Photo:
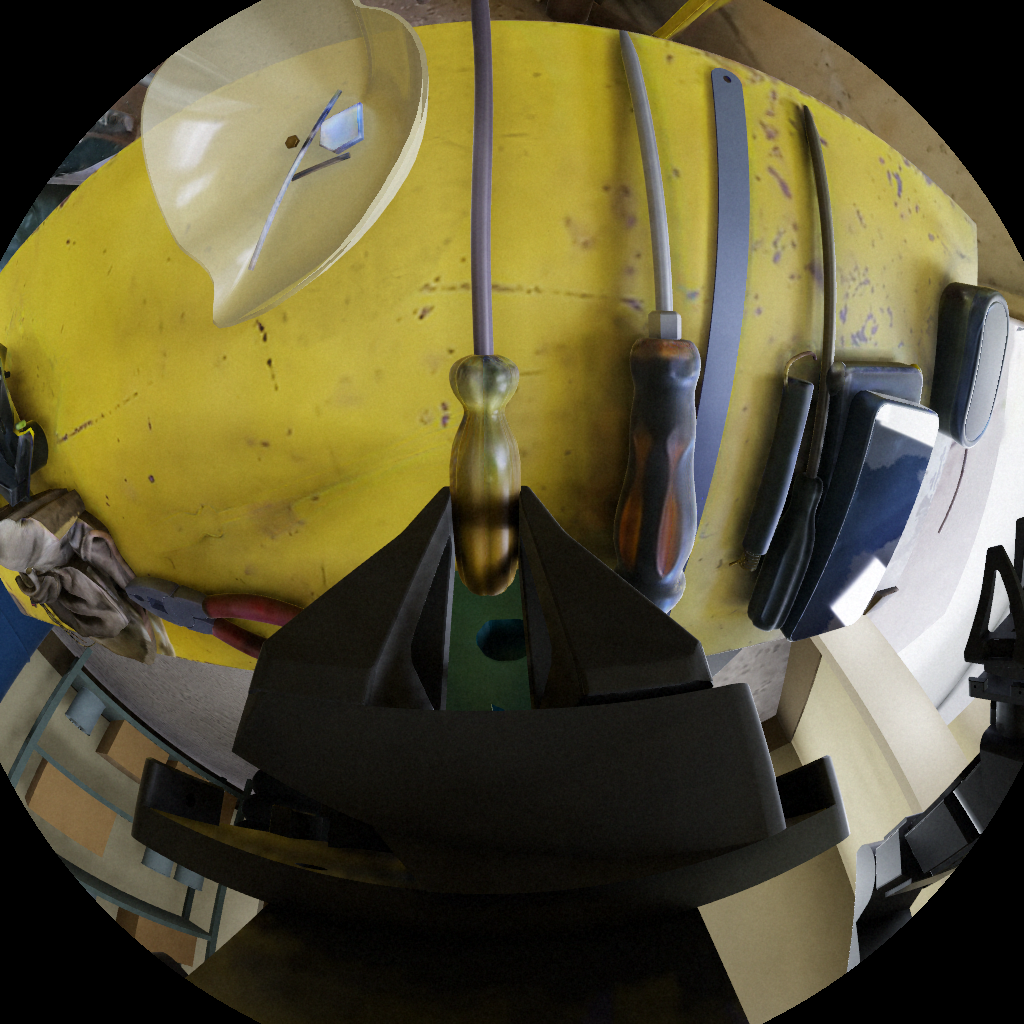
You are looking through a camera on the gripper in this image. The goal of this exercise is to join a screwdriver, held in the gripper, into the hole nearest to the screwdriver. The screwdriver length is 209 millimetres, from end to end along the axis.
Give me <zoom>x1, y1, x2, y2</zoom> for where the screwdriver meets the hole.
<zoom>290, 400, 690, 800</zoom>
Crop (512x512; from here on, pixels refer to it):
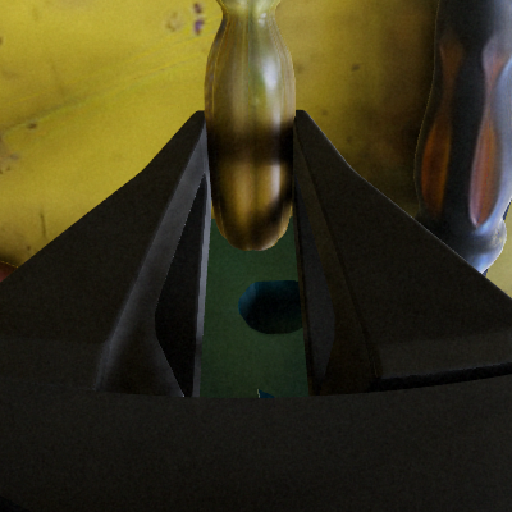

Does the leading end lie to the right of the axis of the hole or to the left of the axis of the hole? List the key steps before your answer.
Leading end at (253, 238), hole at (276, 304)
Gap along the axis ≈ 29.0 mm
Pushed straight in, it lands at (258, 312)
Its miss has a component of 18.6 px to the left
Scale that way ≈ 3.41 px/mm
Offset = 18.6 / 3.41 = 5.5 mm
Answer: left

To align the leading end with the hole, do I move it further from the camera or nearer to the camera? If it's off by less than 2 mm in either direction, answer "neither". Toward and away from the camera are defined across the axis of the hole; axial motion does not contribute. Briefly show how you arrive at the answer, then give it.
Leading end at (253, 238), hole at (276, 304)
Gap along the axis ≈ 29.0 mm
Pushed straight in, it lands at (258, 312)
Its miss has a component of 7.7 px nearer to the camera
Scale that way ≈ 2.53 px/mm
Offset = 7.7 / 2.53 = 3.0 mm
Answer: further

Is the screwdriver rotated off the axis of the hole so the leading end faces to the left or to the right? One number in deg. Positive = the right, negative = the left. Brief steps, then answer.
Leading end at (253, 238)
50 mm back along its center line: (245, 45)
If it were straight, that would be at (243, 50)
The difference has a component of 1.5 px to the right
At about 4.83 px/mm, that's 1.5 / 4.83 = 0.3 mm
Its rear end leans asin(0.3 / 50) = 0° that way
Answer: 0

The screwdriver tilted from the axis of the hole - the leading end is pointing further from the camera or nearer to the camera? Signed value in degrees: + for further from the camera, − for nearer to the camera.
-4
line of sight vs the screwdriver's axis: 53°
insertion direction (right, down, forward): [0.01, 0.86, 0.50]
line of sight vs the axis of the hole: 41°
